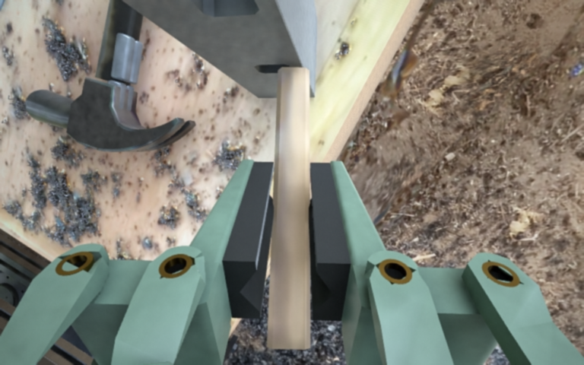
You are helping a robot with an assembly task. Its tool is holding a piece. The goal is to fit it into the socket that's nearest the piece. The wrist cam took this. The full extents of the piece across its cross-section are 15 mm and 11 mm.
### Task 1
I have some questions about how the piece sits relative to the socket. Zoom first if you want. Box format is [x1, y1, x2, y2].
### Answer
[240, 50, 380, 190]
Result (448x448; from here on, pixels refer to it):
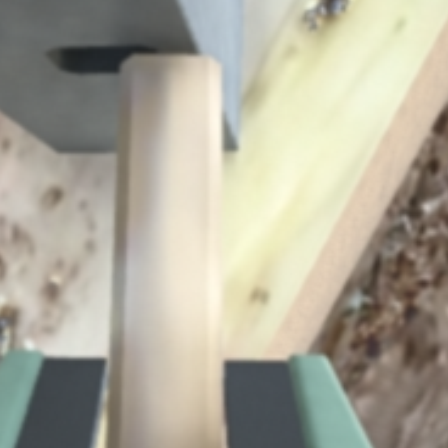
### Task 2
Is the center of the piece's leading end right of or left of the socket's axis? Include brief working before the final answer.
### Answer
Leading end at (171,80), socket at (107,60)
Gap along the axis ≈ 3.3 mm
Pushed straight in, it lands at (171,58)
Its miss has a component of 64.3 px right
Scale that way ≈ 6.55 px/mm
Offset = 64.3 / 6.55 = 9.8 mm
Answer: Right
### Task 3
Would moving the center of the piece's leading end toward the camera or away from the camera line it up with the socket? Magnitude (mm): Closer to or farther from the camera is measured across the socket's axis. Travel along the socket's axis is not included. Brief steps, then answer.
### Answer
Leading end at (171,80), socket at (107,60)
Gap along the axis ≈ 3.3 mm
Pushed straight in, it lands at (171,58)
Its miss has a component of 4.5 px toward the camera
Scale that way ≈ 2.02 px/mm
Offset = 4.5 / 2.02 = 2.2 mm
Answer: Away, 2.2 mm
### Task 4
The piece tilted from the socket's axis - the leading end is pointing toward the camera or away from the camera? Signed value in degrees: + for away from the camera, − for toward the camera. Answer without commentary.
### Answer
24
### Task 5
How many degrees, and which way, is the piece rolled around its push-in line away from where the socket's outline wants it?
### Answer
9° clockwise.
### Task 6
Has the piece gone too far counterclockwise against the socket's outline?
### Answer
No
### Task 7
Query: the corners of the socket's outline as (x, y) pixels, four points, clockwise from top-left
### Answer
(38,48), (155,44), (170,72), (64,74)
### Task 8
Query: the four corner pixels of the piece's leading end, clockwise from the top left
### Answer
(119,54), (222,55), (218,104), (123,103)
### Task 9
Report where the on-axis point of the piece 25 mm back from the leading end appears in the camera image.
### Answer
(168,225)
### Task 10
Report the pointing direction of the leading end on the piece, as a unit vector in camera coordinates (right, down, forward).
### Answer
[0.02, -0.95, 0.31]
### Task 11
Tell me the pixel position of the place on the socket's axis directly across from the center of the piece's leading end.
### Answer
(106,82)
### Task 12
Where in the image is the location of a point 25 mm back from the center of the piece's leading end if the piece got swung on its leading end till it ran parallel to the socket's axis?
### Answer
(167,247)
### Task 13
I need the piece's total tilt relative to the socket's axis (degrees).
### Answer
24°
